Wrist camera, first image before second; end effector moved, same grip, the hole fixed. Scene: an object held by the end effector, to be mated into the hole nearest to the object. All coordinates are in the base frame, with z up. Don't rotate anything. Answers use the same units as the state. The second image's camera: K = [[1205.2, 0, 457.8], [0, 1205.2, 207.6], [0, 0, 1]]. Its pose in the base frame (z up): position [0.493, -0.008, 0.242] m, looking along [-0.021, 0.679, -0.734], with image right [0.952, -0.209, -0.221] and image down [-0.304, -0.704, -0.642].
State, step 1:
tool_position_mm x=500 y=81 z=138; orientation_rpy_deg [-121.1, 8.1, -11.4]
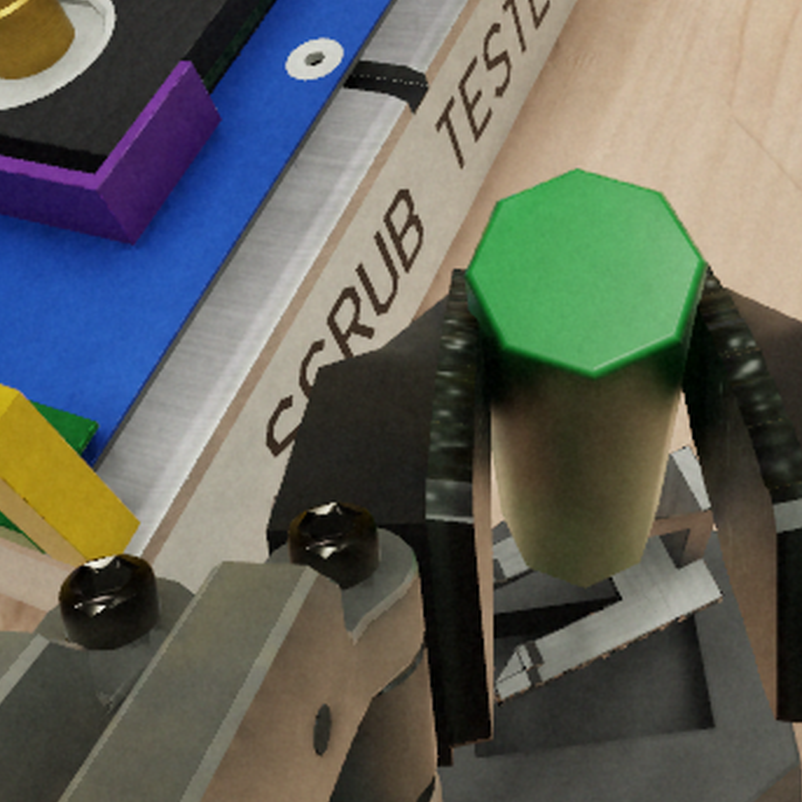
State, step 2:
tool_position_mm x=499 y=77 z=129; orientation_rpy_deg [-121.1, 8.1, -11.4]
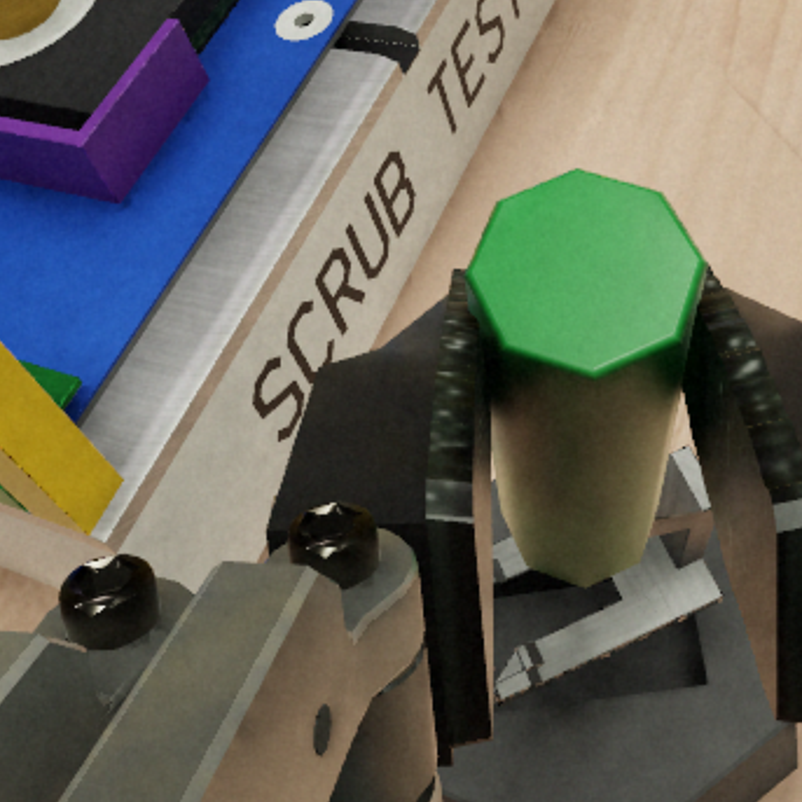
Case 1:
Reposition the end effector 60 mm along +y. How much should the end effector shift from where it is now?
x=0 y=60 z=0

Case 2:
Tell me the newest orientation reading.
[-121.1, 8.1, -11.4]

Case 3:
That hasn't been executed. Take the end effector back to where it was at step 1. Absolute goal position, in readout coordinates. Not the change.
x=500 y=81 z=138

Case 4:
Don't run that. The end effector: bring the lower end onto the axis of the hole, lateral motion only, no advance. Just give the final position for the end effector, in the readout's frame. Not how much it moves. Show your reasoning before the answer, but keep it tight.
Now at x=499 y=77 z=129
Move by x=-3 y=1 z=0
x: 499 - 3 = 496
y: 77 + 1 = 78
z: 129 + 0 = 129
Final answer: x=496 y=78 z=129
